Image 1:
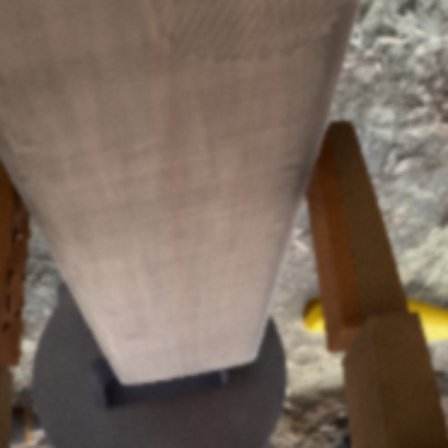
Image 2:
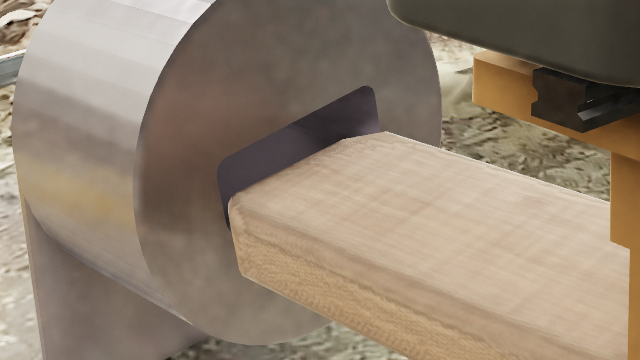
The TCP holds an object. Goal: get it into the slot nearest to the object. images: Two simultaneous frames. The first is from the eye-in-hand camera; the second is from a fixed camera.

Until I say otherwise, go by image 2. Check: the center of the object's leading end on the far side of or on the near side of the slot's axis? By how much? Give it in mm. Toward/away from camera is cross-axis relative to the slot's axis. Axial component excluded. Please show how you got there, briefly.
Image 2: leading end at (295, 193), slot at (303, 157)
Image 1: leading end at (186, 355), slot at (157, 372)
Let g be the gap along the axis, d the offset away from image 2's camera, and s the offset downward in image 2
s ≈ 8.4 mm
In image 2 it looks 1.1 mm out along the axis: 0.67 g + 0.74 d - 0.01 s = 1.1
In image 1 it looks 11.2 mm across the axis (right is positive): -0.68 d + 0.74 s = 11.2
Solving: g = 9.9 mm, d = -7.3 mm
Final answer: near side, 7.3 mm
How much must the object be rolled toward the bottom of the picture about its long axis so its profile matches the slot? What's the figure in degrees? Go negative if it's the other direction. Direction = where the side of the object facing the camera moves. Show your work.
Across its leading end, its midline runs from (289, 164) to (301, 221)
Matched to the slot, that would run from (288, 164) to (301, 221)
So it's rolled about 1° toward the top of the picture
Final answer: 1
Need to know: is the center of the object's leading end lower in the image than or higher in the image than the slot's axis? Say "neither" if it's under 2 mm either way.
lower
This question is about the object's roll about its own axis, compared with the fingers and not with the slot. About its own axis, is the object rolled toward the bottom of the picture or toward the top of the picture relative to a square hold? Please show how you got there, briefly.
Across its leading end, its midline runs from (289, 164) to (301, 221)
Square in the fingers, that would run from (293, 162) to (297, 223)
So it's rolled about 8° toward the bottom of the picture
Final answer: down
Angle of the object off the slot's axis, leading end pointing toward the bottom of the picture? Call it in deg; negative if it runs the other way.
1
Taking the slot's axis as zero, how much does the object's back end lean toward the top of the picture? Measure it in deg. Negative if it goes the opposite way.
1
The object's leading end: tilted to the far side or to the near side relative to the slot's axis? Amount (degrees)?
far side, 1 degree
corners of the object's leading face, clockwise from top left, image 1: (128, 345), (236, 325), (245, 365), (134, 385)
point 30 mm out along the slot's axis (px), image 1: (150, 350)
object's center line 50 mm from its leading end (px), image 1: (181, 310)
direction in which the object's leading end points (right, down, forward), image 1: [0.05, 0.43, 0.90]
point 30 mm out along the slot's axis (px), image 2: (389, 189)
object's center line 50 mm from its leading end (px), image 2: (450, 253)
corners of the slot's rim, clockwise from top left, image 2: (212, 164), (372, 81), (384, 152), (230, 238)
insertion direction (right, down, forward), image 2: [-0.64, -0.24, 0.73]
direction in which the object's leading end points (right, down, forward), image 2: [-0.63, -0.23, 0.74]
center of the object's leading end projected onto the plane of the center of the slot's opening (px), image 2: (268, 182)
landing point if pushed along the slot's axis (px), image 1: (187, 362)
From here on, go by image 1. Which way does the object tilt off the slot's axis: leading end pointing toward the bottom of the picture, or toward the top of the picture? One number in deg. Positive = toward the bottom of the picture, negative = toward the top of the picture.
-1
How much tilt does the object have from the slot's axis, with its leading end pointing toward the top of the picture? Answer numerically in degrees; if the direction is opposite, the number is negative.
1
